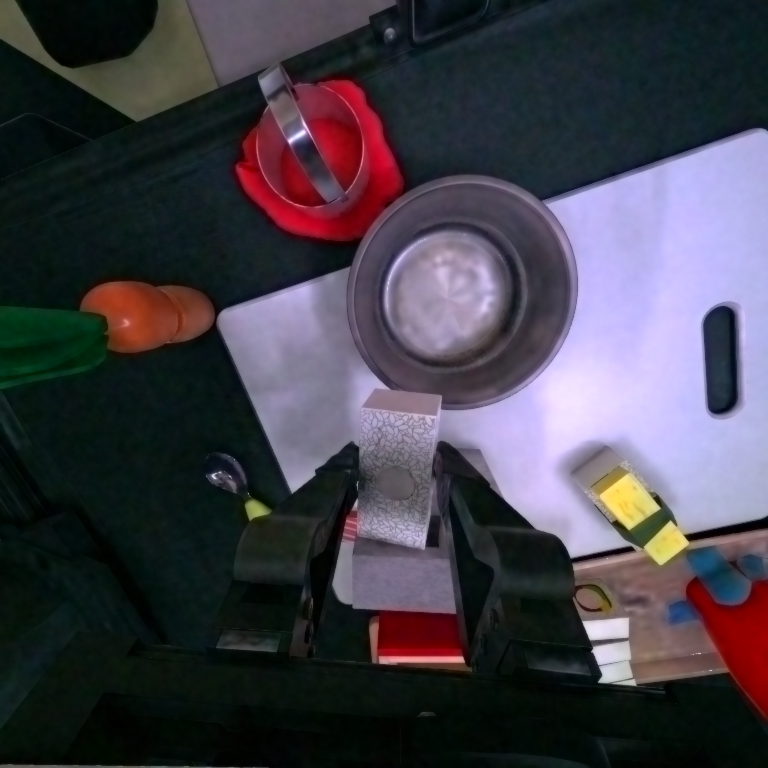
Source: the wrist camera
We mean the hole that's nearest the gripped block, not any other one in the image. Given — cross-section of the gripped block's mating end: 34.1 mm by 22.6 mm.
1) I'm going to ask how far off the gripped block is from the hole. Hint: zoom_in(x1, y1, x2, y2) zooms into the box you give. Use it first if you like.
zoom_in(310, 360, 530, 580)
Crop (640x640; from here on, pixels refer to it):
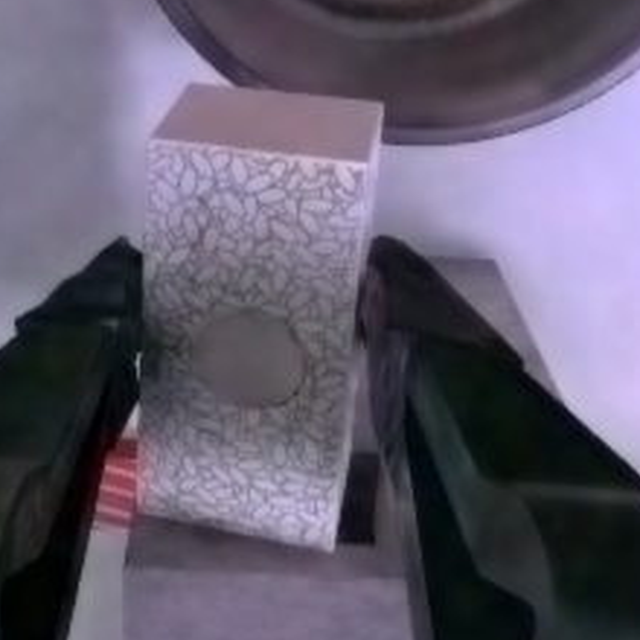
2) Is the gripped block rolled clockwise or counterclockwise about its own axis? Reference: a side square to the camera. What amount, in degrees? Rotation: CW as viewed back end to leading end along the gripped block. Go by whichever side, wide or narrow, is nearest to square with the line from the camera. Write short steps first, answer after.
Across its leading end, its midline runs from (153, 465) to (342, 502)
Square to the camera, that would run from (150, 478) to (342, 488)
So it's rolled about 11° clockwise
Answer: Clockwise, 11°
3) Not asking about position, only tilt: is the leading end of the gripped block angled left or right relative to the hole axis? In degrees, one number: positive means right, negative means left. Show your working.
Leading end at (246, 483)
50 mm back along its center line: (254, 236)
If it were straight, that would be at (255, 223)
The difference has a component of 0.6 px right
At about 6.28 px/mm, that's 0.6 / 6.28 = 0.1 mm
Its back end leans asin(0.1 / 50) = 0° that way
Answer: 0
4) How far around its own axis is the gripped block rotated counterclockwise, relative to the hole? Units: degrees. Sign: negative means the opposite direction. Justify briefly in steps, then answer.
Across its leading end, its midline runs from (153, 465) to (342, 502)
Matched to the hole, that would run from (150, 479) to (342, 487)
So it's rolled about 12° clockwise
Answer: -12
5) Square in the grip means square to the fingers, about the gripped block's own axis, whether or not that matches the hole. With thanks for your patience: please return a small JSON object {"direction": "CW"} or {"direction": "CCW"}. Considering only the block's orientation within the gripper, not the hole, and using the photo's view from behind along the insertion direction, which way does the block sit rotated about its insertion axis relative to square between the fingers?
{"direction": "CW"}
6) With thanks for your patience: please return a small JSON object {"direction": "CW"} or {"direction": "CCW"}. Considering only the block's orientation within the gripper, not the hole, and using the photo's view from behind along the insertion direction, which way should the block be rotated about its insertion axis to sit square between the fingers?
{"direction": "CCW"}
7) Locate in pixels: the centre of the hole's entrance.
(288, 492)
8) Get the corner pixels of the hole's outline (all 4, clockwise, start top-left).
(193, 444), (380, 452), (397, 546), (184, 536)
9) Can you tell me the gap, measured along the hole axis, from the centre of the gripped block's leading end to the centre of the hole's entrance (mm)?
1.3 mm
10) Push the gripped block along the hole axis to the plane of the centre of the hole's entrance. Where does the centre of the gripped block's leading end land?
(245, 489)
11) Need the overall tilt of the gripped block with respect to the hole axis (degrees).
5°
